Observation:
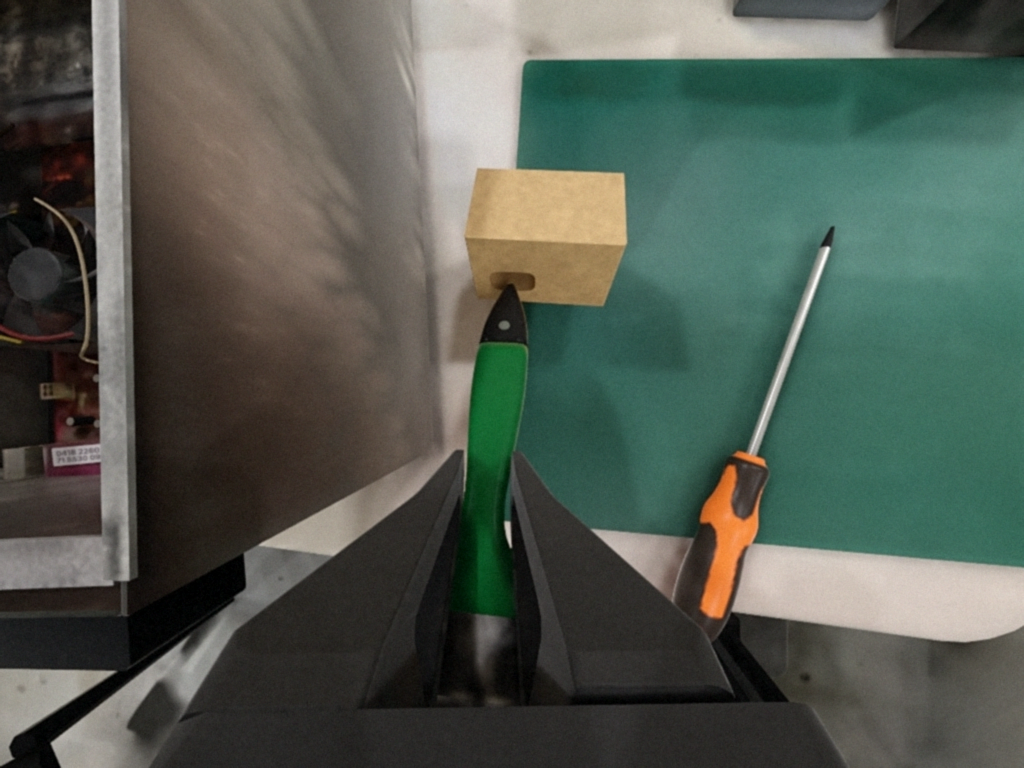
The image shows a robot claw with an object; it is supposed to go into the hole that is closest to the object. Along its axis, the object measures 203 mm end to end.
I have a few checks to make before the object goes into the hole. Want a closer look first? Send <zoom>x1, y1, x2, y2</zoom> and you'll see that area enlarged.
<zoom>440, 250, 600, 410</zoom>
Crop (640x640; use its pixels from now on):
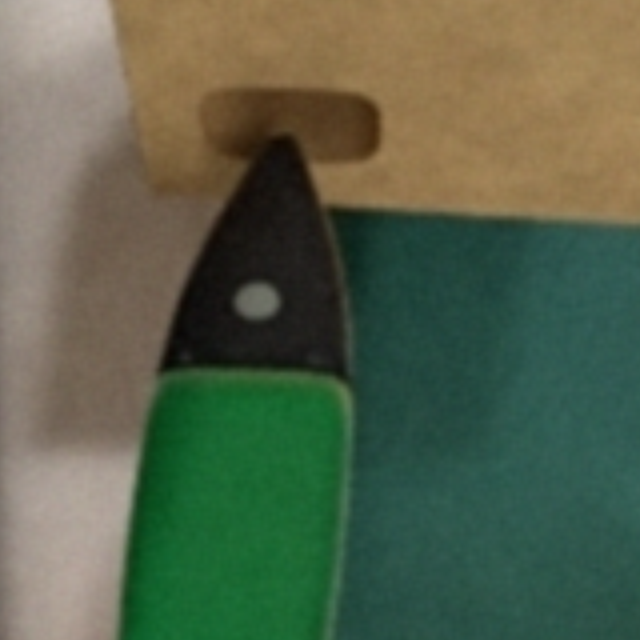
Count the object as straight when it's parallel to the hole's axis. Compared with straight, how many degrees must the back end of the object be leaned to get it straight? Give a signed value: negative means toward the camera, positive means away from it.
+7°
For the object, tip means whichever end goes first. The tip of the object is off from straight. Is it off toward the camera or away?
away
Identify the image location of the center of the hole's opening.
(290, 126)
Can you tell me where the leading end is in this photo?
(285, 138)
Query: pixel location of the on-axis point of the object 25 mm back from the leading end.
(264, 303)
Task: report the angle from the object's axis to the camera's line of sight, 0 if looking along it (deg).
45°
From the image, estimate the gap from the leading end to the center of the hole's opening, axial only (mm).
1.4 mm
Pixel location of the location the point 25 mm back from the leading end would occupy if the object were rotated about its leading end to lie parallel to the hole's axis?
(264, 319)
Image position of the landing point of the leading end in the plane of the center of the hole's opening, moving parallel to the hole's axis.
(286, 128)
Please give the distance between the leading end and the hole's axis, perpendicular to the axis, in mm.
0.6 mm
